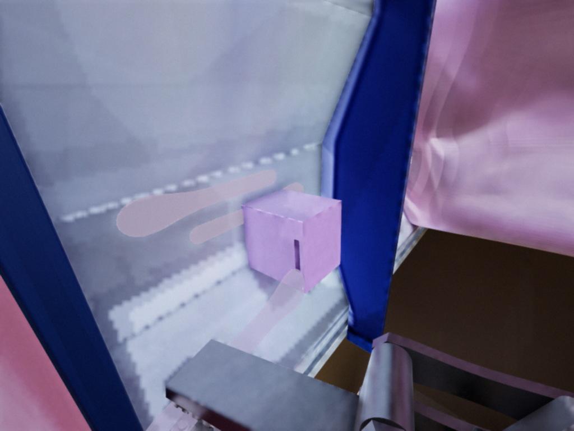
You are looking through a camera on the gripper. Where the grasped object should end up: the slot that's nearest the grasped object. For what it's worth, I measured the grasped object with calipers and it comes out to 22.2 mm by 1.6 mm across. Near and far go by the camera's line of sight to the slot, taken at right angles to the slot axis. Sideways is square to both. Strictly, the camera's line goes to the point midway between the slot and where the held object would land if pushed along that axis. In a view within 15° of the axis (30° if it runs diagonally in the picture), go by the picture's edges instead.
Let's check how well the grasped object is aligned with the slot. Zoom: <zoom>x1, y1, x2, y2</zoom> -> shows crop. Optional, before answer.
<zoom>210, 220, 360, 370</zoom>
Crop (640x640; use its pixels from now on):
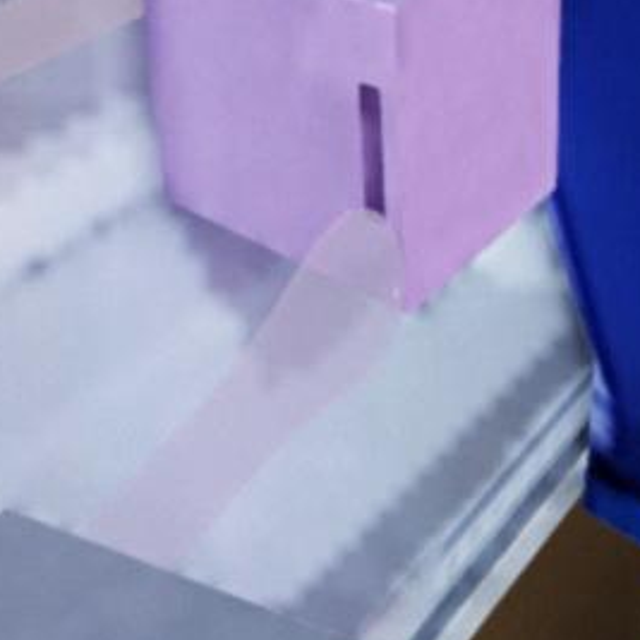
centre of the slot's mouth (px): (372, 155)
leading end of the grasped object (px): (396, 246)
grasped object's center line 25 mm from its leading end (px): (329, 322)
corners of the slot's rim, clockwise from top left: (358, 81), (379, 88), (385, 226), (365, 217)
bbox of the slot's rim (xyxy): [358, 81, 385, 226]
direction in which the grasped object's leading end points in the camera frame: [0.43, -0.23, 0.87]
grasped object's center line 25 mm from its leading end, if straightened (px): (291, 329)
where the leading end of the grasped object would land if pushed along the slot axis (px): (398, 244)
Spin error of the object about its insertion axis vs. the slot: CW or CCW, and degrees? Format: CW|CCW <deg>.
CCW 19
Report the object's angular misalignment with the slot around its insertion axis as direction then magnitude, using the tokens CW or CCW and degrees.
CCW 19
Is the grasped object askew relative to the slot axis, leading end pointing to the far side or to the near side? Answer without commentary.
far side
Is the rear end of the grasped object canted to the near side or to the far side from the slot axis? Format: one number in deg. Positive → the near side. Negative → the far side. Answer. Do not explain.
16
